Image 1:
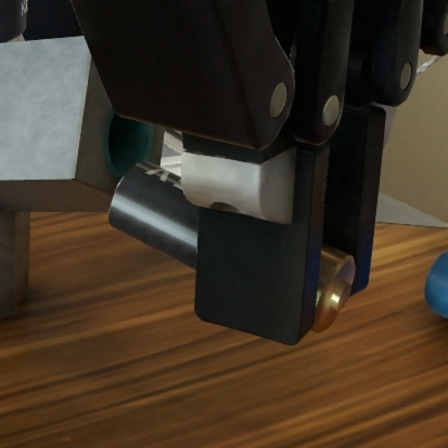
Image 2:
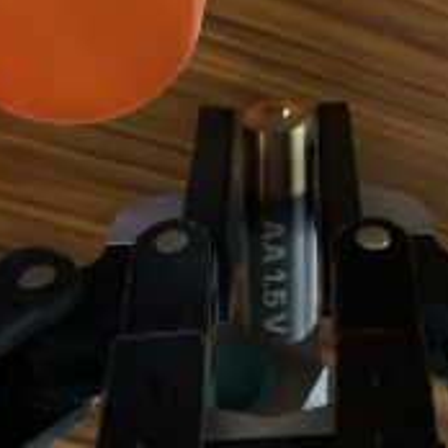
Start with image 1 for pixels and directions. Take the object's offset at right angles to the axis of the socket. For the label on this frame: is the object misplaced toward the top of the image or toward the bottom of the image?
Bottom
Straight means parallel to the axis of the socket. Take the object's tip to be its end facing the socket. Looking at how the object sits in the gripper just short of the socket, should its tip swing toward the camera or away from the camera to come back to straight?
Its tip should swing 6° away from the camera.
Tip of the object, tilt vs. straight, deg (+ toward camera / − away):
6°
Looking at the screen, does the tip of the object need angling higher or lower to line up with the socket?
Lower
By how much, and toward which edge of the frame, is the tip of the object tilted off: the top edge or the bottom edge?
23° toward the top edge
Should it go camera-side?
No.
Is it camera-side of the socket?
Yes.
